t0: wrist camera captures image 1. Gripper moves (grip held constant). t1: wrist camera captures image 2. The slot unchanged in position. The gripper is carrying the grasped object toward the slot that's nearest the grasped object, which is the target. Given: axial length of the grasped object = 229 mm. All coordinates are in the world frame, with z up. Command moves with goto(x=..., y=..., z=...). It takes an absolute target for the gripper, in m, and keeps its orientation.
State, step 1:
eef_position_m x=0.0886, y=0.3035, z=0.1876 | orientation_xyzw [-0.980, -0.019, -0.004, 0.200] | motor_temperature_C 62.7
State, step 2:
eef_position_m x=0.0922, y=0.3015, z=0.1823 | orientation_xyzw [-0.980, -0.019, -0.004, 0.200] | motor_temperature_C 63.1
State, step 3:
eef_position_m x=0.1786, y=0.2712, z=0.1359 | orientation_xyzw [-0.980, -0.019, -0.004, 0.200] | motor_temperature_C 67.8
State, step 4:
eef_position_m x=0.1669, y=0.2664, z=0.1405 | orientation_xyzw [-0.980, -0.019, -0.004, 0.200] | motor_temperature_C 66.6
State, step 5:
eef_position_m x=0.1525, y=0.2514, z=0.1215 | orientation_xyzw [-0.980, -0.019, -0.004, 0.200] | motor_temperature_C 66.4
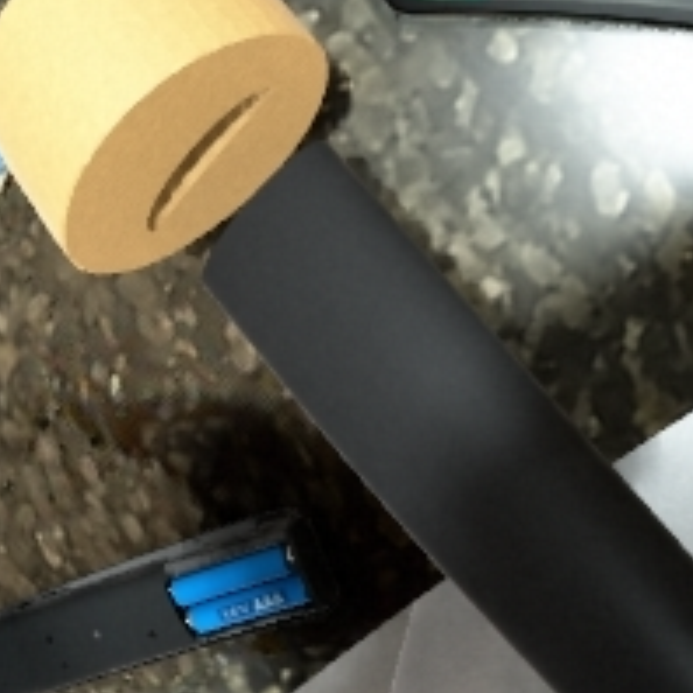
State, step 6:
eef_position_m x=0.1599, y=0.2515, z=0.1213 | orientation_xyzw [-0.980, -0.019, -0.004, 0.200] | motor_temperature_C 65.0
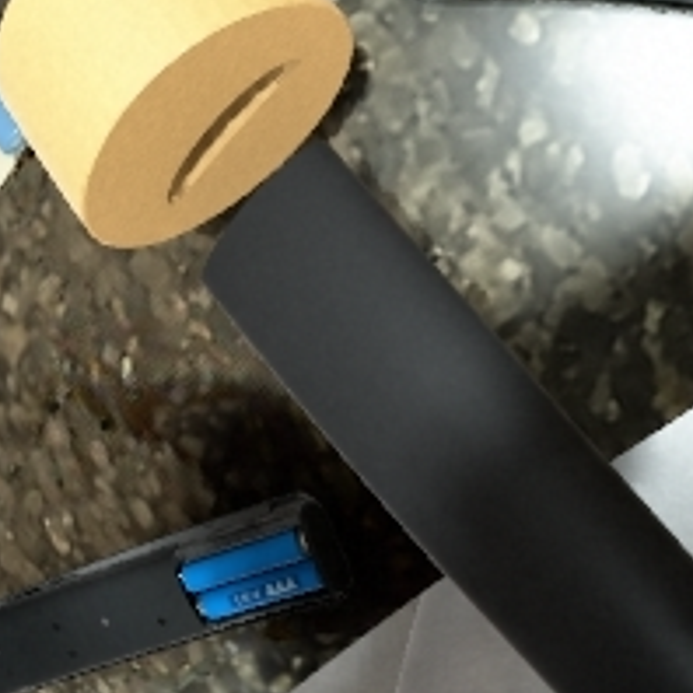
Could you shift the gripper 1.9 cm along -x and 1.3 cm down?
goto(x=0.1409, y=0.2515, z=0.1083)
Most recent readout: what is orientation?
[-0.980, -0.019, -0.004, 0.200]
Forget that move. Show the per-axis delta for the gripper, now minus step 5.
x=0.0074, y=0.0001, z=-0.0002
